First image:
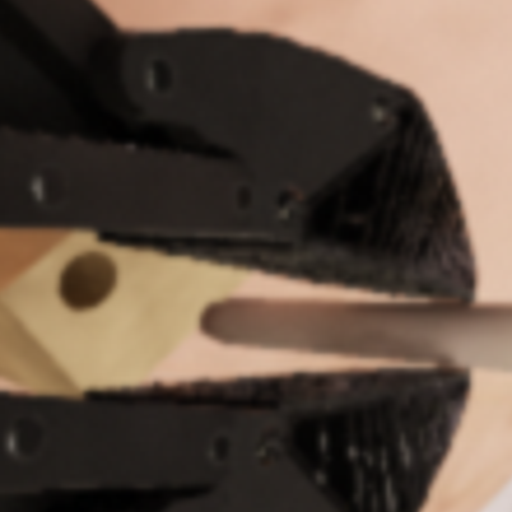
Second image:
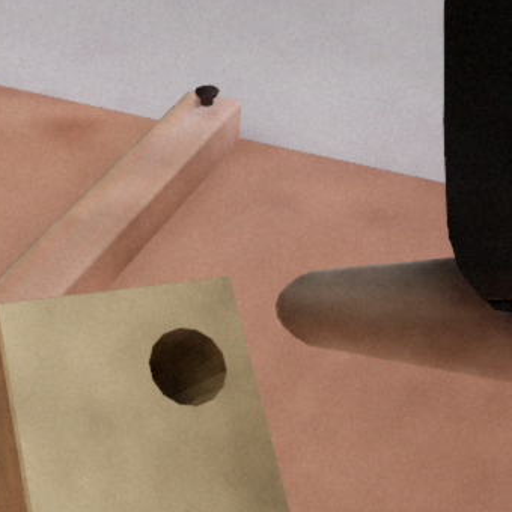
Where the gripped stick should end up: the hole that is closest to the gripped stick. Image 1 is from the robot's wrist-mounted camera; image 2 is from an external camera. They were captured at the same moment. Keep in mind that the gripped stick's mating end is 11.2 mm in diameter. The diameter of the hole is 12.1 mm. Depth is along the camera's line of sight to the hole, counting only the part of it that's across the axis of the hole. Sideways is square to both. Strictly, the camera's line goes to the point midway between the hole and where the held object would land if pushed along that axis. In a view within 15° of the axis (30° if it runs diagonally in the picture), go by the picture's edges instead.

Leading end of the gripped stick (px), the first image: [210, 320]
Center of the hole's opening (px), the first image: [88, 281]
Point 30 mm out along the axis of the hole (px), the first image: [211, 324]
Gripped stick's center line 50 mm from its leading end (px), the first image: [476, 336]
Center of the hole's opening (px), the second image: [187, 366]
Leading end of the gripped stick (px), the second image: [300, 307]
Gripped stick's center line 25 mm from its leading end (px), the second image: [449, 314]
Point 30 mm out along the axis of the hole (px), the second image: [275, 319]
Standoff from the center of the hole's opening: 31.7 mm
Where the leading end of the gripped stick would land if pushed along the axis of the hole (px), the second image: [202, 360]
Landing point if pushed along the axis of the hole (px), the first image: [78, 274]
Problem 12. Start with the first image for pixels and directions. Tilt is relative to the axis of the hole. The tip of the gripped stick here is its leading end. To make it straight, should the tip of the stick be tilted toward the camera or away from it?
The tip should be tilted 7° away from the camera.
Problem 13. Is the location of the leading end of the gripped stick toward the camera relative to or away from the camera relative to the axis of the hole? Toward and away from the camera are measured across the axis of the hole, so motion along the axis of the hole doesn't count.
Toward
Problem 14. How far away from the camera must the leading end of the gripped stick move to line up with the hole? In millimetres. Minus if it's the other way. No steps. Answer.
2.6
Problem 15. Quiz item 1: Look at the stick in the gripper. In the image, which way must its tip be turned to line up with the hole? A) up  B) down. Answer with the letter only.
A
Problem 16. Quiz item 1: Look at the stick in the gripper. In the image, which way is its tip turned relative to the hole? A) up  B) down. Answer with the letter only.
B
